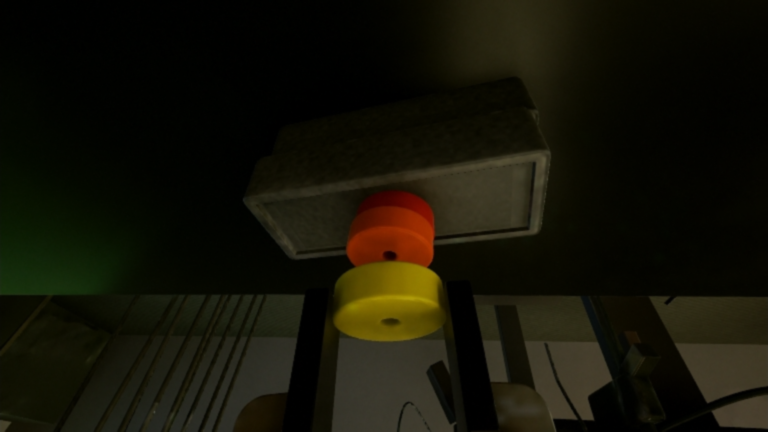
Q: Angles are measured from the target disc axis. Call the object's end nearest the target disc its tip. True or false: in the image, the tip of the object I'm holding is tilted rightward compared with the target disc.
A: False
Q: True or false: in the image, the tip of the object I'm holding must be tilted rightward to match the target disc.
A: True
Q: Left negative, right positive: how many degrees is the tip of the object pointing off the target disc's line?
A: -5°
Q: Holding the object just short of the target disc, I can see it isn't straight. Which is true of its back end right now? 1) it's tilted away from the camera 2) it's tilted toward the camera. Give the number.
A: 1
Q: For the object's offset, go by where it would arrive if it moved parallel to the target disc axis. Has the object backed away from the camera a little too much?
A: No
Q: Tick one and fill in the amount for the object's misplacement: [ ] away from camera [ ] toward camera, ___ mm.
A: Toward camera, 11.1 mm
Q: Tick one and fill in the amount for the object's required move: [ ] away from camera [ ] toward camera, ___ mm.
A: Away from camera, 11.1 mm
